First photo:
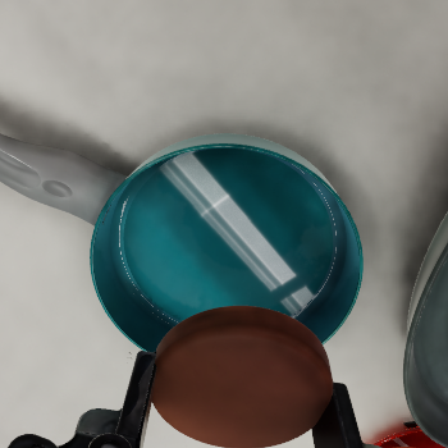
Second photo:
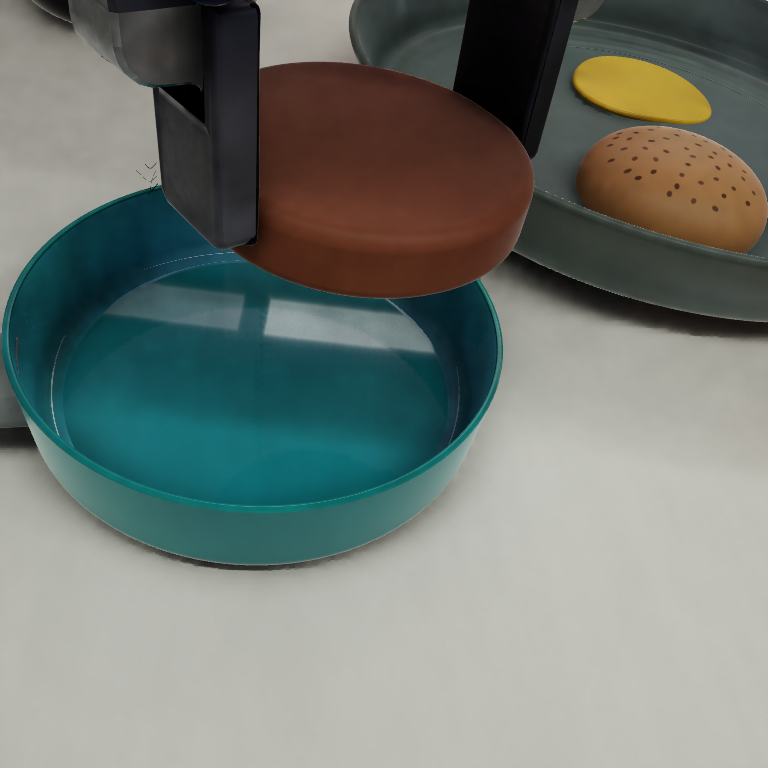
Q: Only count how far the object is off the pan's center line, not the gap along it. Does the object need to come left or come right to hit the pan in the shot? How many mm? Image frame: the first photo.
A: Left, 8.7 mm
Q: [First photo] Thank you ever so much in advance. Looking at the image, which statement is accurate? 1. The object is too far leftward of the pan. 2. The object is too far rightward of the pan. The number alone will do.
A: 2
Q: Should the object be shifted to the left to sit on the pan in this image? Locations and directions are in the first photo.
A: Yes
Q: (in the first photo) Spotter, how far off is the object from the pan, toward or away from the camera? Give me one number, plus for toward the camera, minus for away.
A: -15.8 mm
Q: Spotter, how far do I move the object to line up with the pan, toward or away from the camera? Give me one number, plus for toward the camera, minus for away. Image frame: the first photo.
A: +15.8 mm
